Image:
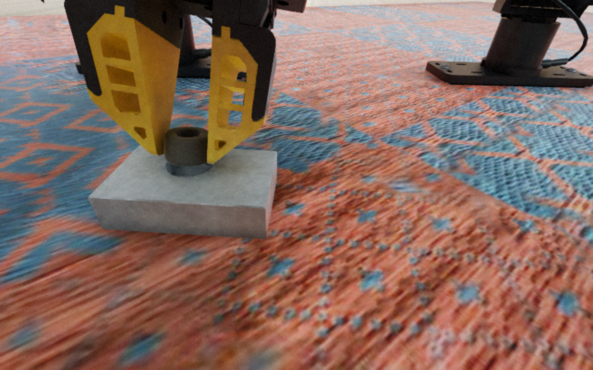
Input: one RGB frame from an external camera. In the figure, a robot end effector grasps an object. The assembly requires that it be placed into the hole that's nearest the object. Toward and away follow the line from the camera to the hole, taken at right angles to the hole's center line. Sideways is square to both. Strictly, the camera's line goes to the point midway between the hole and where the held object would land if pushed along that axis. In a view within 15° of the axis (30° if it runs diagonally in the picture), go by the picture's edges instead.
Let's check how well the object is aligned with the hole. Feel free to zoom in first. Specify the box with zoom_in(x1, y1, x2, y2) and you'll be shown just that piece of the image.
zoom_in(130, 90, 240, 200)
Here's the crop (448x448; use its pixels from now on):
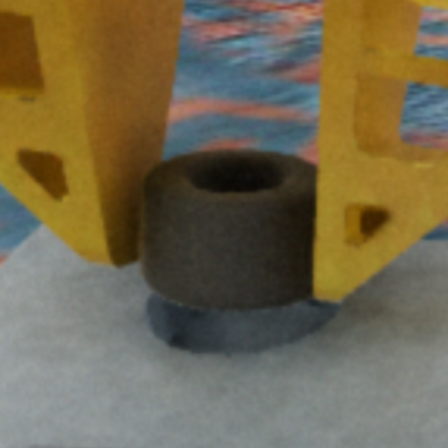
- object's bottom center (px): (244, 274)
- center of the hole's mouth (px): (246, 299)
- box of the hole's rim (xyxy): [144, 251, 345, 354]
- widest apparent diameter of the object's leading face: 200 px
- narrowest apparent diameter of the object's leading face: 77 px
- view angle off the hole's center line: 59°
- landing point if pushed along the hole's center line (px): (249, 298)
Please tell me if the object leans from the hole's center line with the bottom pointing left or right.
left
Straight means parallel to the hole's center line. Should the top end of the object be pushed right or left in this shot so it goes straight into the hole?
Left.
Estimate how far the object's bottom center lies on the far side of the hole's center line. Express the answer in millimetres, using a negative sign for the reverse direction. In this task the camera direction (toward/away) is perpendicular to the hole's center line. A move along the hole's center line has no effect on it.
0.1
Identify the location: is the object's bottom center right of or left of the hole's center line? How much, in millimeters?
right, 0.3 mm
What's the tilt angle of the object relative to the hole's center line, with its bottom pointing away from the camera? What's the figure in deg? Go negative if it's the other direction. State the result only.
-6
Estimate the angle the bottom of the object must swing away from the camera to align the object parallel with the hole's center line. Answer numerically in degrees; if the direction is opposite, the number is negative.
6
